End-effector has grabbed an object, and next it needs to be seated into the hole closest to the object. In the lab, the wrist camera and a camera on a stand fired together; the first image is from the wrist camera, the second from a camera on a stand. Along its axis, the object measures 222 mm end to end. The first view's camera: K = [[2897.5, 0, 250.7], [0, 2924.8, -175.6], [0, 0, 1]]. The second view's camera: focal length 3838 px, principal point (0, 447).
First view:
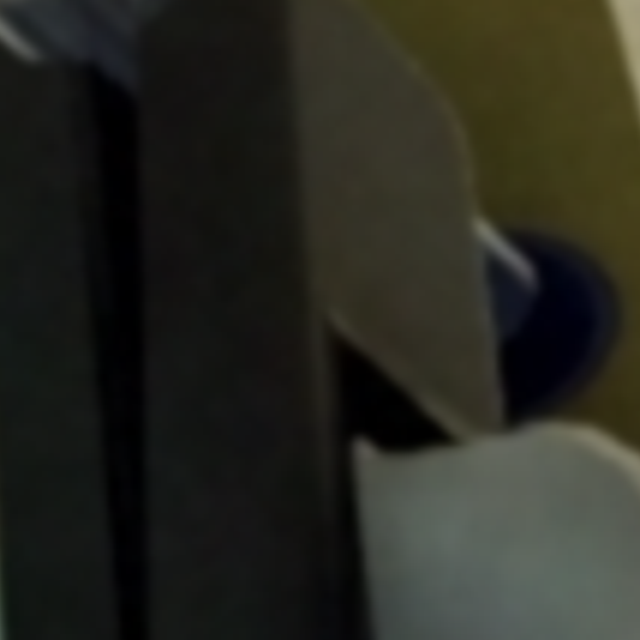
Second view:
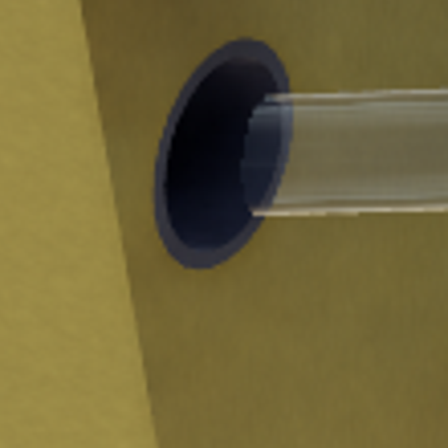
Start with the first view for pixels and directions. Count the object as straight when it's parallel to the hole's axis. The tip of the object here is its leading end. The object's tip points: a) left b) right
b
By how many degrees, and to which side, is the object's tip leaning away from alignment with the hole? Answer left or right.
14 degrees, right
